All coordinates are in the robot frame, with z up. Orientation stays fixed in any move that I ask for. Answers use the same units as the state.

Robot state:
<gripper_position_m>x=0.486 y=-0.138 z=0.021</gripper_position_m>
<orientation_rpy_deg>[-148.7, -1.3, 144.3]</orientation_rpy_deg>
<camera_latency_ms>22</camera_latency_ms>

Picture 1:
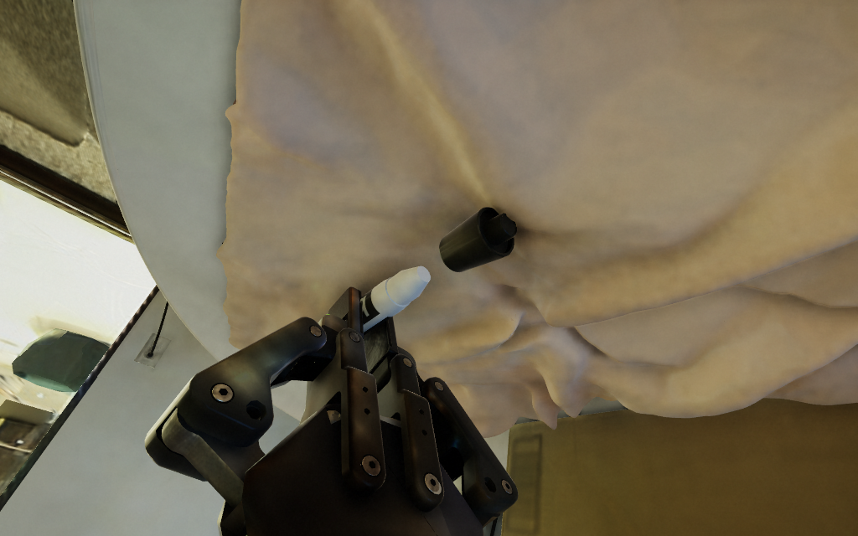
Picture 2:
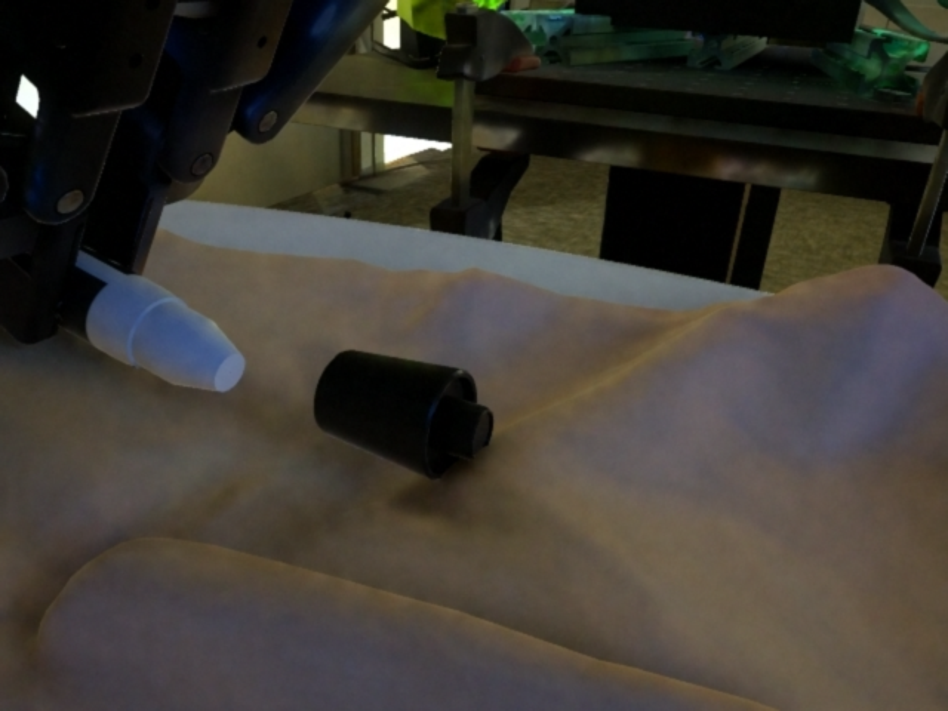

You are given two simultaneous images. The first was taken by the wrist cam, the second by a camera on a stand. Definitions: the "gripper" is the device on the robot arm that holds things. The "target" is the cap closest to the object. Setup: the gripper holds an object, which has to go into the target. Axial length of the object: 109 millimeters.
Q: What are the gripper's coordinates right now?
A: x=0.486 y=-0.138 z=0.021
